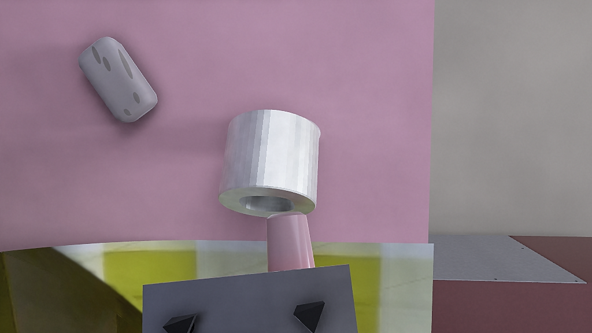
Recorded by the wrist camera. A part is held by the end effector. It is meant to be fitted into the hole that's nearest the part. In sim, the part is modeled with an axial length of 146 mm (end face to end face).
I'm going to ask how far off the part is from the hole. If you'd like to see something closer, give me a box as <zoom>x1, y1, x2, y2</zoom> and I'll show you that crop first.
<zoom>190, 150, 370, 330</zoom>
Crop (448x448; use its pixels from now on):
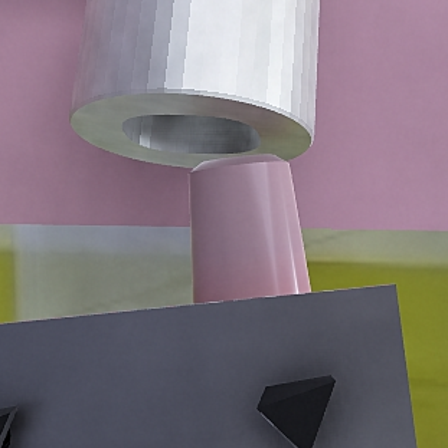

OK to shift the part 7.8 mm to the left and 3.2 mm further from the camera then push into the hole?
No. Tilt the part's tail end 10 deg to the left and 9 deg nearer to the camera, pivoting on its leading end. Then make that move, and guide it straight in.

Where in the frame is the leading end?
x=238, y=160

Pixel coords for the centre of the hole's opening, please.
x=191, y=135

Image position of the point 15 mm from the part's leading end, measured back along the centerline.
x=248, y=256

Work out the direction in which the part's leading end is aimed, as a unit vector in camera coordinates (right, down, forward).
[-0.11, -0.96, 0.24]

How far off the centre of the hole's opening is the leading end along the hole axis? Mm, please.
4.5 mm

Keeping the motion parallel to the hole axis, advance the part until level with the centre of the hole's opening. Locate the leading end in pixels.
x=240, y=133

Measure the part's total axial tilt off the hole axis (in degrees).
14 deg
